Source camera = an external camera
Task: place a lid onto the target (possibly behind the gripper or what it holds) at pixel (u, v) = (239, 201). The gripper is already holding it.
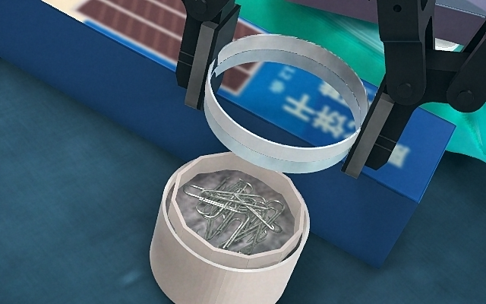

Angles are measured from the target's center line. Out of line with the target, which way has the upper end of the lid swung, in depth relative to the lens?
Toward the lens
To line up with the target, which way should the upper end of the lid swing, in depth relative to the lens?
Away from the lens
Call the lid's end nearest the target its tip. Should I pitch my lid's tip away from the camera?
No.
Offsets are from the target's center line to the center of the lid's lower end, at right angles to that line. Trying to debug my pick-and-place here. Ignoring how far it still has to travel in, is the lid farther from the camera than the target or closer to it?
Farther
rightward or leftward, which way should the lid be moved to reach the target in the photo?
leftward
